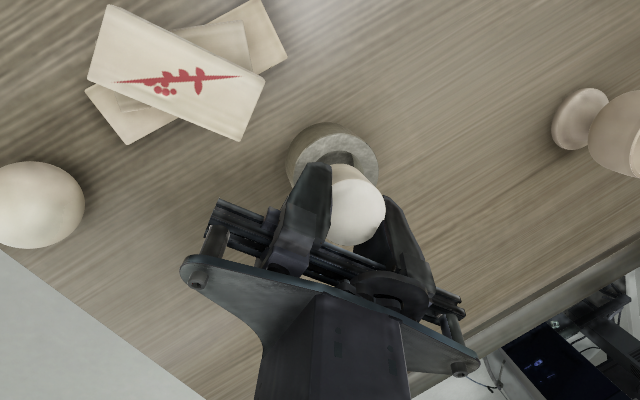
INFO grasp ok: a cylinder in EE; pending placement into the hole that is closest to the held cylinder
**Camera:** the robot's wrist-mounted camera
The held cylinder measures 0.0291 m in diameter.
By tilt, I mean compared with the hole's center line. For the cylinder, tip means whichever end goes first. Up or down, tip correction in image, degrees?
Up 7°
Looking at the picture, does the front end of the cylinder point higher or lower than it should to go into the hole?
lower
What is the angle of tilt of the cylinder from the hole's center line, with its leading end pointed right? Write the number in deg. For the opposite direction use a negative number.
6
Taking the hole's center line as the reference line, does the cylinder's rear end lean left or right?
Left
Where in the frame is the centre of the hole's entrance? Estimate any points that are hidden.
(336, 177)
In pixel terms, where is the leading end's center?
(338, 192)
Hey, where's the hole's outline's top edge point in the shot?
(337, 150)
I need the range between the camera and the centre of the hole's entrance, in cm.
19.3 cm
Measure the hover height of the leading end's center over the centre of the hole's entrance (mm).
20.3 mm
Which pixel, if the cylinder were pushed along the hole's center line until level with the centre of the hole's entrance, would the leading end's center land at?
(328, 178)
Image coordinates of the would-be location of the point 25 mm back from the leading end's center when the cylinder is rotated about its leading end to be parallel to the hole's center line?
(354, 215)
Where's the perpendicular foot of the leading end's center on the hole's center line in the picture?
(347, 192)
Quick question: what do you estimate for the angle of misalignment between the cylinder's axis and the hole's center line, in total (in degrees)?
9°
